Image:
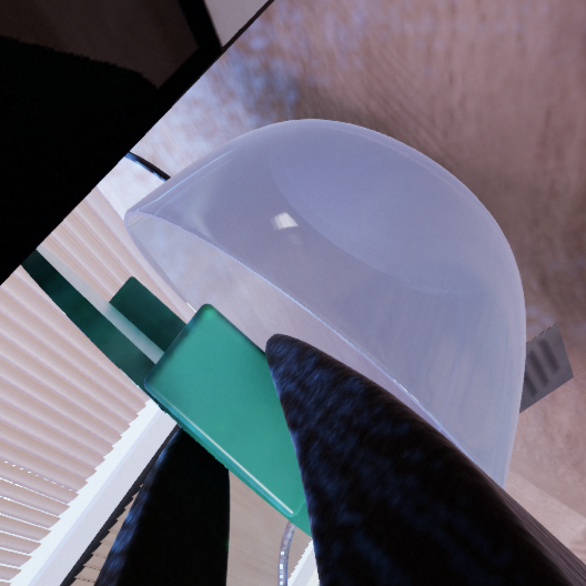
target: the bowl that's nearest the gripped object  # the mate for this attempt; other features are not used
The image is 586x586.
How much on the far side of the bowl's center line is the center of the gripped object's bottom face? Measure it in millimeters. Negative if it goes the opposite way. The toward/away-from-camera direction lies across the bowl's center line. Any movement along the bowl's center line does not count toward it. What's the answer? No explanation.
8.3
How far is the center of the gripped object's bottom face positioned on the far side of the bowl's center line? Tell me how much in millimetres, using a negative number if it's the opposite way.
8.3
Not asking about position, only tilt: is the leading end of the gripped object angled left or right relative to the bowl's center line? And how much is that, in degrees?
0°
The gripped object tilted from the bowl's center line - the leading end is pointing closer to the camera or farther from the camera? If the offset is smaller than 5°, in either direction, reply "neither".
neither
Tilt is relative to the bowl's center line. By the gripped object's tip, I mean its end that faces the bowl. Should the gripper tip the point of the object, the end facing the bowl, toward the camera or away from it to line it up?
Away from it
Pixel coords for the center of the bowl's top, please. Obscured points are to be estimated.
(271, 348)
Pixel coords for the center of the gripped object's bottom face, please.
(198, 321)
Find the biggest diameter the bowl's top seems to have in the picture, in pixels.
479 px
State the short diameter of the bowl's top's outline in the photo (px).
80 px
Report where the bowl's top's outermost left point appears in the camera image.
(123, 226)
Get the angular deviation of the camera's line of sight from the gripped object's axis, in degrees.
86°
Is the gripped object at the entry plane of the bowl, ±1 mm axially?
no
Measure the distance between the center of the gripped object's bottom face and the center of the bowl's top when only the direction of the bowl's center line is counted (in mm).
8.3 mm
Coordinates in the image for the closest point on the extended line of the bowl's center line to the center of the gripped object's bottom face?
(257, 368)
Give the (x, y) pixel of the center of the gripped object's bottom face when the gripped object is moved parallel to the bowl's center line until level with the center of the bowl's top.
(211, 303)
